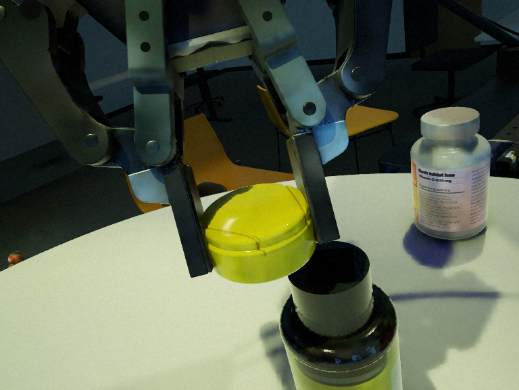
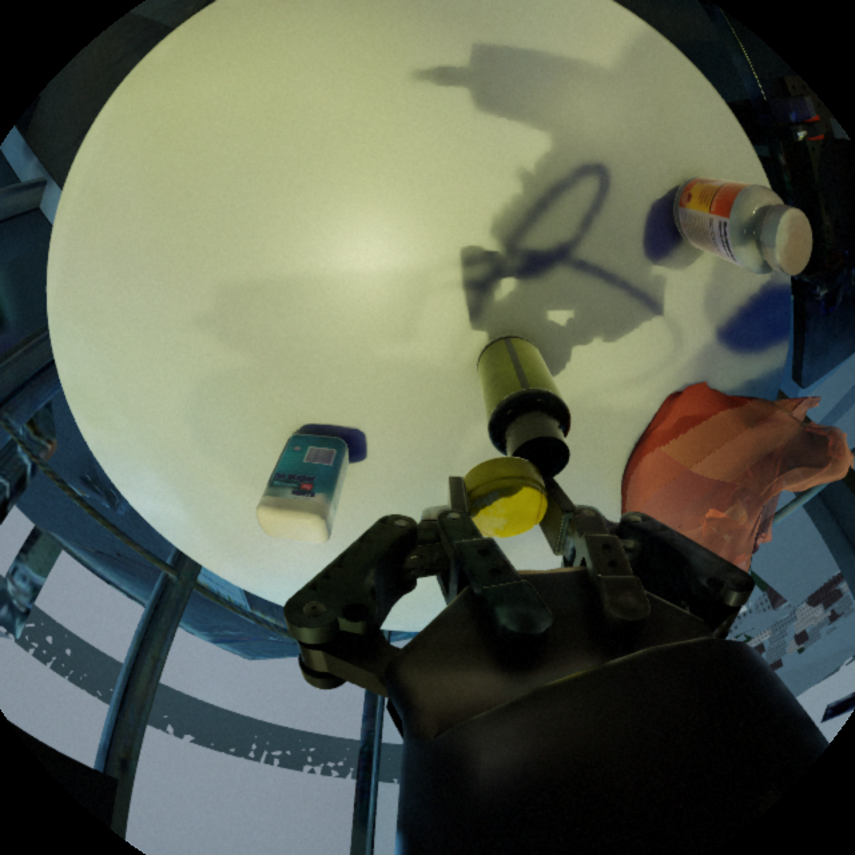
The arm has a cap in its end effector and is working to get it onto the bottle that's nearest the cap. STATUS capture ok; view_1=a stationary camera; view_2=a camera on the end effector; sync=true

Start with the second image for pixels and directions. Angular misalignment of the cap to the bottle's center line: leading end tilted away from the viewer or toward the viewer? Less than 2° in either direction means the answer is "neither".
neither

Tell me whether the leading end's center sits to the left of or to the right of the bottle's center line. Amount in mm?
22.0 mm left

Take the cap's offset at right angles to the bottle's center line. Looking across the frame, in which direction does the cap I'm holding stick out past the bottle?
To the left.
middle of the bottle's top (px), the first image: [326, 265]
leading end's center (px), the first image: [262, 247]
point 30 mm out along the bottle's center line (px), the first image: [315, 200]
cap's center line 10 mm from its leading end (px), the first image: [257, 225]
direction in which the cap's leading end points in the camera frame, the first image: [0.20, 0.87, 0.46]
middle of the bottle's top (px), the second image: [540, 460]
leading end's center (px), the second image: [501, 486]
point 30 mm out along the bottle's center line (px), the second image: [552, 504]
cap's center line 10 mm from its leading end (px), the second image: [504, 502]
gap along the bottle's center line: 17.2 mm
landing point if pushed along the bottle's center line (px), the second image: [497, 461]
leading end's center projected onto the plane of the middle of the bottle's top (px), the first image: [271, 282]

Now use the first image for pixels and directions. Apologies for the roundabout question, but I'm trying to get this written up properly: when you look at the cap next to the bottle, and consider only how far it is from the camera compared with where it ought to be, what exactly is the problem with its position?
It's too close to the camera

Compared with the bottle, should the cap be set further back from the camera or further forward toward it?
Further back

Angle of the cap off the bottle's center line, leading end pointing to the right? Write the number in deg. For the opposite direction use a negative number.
-1.0
